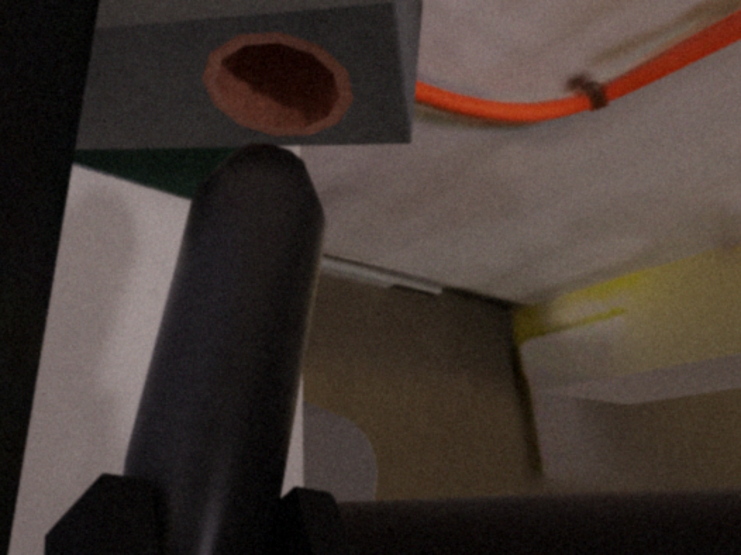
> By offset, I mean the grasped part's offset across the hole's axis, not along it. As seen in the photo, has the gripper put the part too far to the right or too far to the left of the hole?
It has put it too far to the right.

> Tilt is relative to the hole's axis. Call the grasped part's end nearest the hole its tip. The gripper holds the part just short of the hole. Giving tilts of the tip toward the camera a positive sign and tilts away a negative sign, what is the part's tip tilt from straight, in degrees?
+2°

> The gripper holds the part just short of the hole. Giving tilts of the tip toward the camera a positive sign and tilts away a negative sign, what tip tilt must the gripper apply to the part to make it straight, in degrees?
-2°

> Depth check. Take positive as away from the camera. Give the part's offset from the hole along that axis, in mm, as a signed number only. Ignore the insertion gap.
-2

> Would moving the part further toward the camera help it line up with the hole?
No

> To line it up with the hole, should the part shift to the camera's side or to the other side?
the other side
